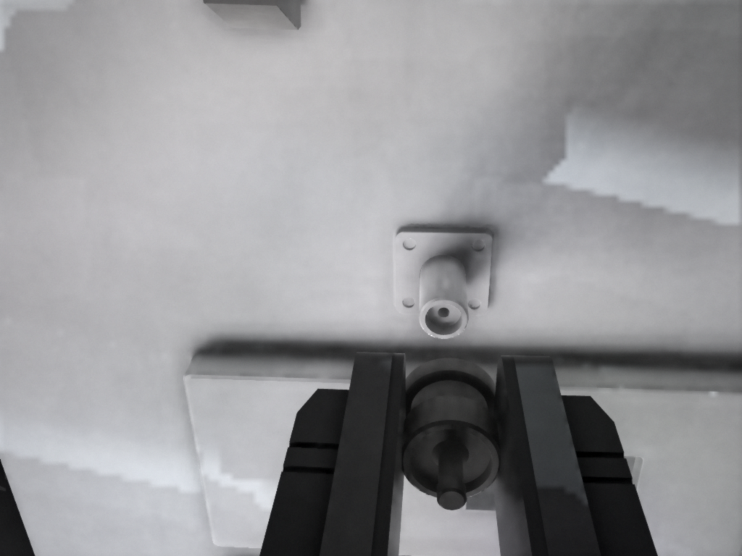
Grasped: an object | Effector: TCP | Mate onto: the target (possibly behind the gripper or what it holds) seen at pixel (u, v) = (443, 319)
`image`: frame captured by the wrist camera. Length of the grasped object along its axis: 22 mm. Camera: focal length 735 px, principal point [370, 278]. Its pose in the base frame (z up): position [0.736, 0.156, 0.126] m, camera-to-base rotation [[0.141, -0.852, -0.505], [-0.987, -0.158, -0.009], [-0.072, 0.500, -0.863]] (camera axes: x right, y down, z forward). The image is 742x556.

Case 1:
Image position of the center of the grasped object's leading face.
[448, 397]
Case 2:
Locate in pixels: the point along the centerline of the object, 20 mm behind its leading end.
[451, 488]
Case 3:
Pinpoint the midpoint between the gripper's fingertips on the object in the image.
[451, 438]
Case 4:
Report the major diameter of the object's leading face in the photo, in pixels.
98 px
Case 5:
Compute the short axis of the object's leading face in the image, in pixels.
80 px
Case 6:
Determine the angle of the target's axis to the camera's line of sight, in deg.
33 deg
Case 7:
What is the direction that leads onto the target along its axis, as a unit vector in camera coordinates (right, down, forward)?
[0.07, -0.50, 0.86]
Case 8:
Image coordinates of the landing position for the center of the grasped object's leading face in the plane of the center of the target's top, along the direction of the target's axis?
[447, 340]
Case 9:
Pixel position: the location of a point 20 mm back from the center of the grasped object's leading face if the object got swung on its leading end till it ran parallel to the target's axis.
[451, 496]
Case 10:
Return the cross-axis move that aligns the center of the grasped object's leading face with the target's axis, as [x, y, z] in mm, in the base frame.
[4.1, 1.4, 0.0]
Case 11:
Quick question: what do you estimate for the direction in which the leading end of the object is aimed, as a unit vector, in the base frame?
[-0.06, -0.02, -1.00]
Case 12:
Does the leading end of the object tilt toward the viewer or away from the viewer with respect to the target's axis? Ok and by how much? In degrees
away, 4 deg
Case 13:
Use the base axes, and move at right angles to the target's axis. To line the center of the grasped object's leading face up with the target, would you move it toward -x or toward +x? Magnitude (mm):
+x, 4.1 mm
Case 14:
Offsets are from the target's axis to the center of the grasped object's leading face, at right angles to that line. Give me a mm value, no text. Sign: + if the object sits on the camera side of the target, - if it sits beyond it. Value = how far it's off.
-4.3
